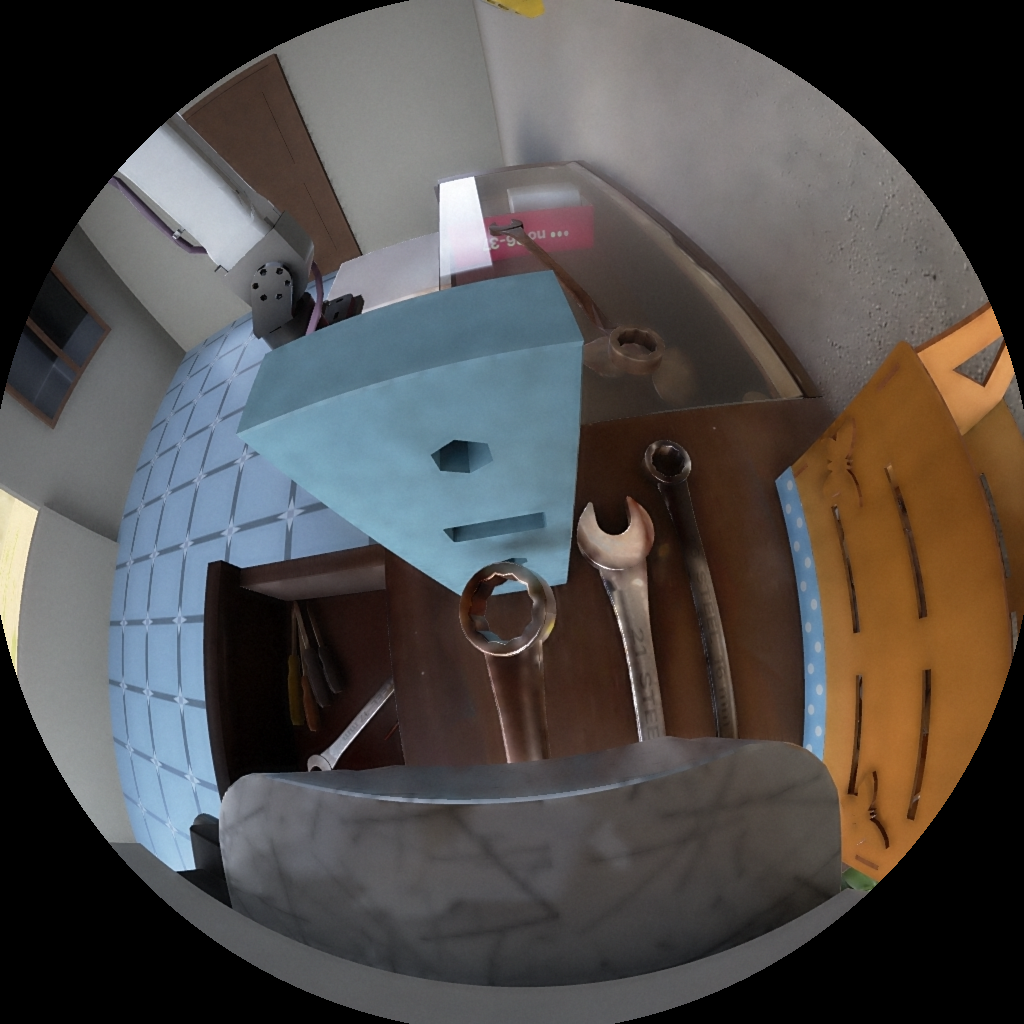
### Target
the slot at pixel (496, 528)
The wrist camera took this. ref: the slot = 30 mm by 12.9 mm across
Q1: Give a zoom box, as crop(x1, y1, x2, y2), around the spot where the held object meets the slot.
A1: crop(400, 440, 720, 760)
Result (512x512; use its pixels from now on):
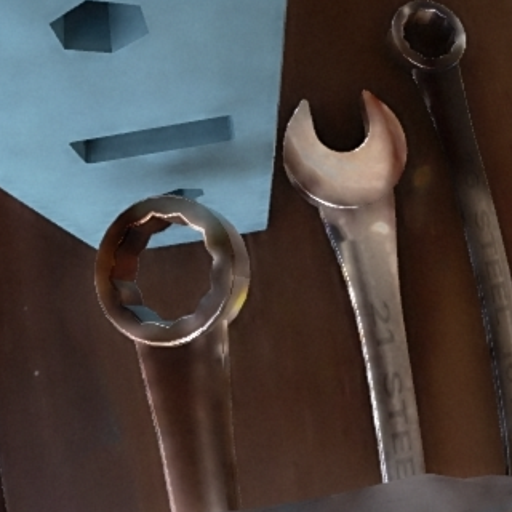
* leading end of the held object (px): [161, 200]
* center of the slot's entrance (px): [154, 141]
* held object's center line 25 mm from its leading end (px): [178, 321]
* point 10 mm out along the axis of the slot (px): [161, 192]
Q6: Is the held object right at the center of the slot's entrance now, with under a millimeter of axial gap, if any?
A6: no
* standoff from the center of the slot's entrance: 7.6 mm
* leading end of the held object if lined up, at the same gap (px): [159, 179]
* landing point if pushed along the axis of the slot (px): [157, 166]
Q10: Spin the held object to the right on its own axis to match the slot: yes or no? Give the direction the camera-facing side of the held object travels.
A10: yes
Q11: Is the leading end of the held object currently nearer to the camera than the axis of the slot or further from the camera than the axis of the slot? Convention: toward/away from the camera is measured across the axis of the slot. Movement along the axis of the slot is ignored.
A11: further
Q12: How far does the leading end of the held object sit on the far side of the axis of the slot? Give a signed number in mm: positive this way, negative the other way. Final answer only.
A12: +14.7
